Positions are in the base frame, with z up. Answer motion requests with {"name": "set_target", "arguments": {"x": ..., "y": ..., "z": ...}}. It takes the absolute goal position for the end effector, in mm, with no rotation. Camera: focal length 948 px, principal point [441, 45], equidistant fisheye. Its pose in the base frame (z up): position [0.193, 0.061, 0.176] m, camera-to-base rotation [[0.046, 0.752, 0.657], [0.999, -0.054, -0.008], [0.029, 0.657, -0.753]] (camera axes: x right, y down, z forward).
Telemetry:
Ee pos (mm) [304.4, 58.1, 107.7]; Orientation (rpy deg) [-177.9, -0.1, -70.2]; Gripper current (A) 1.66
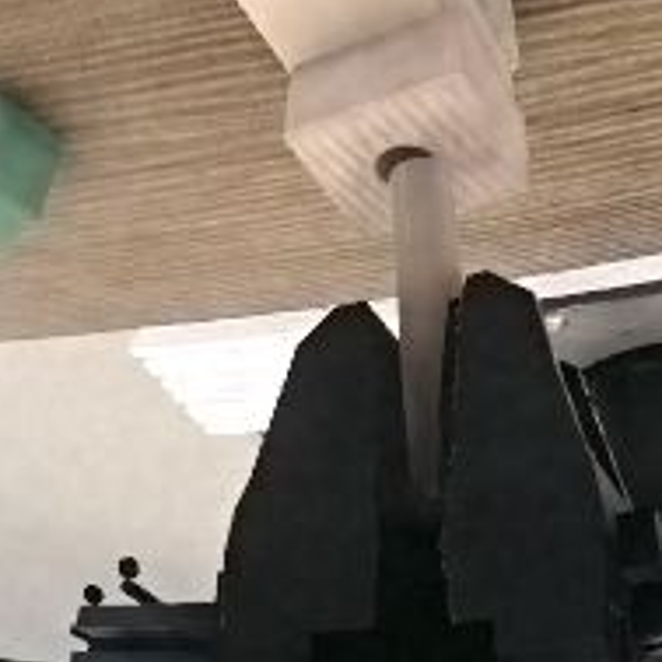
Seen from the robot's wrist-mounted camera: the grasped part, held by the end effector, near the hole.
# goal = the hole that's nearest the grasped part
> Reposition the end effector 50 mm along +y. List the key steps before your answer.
Now at [304.4, 58.1, 107.7]
Move by [0.0, 50.0, 0.0]
x: 304.4 + 0.0 = 304.4
y: 58.1 + 50.0 = 108.1
z: 107.7 + 0.0 = 107.7
=> {"name": "set_target", "arguments": {"x": 304.4, "y": 108.1, "z": 107.7}}
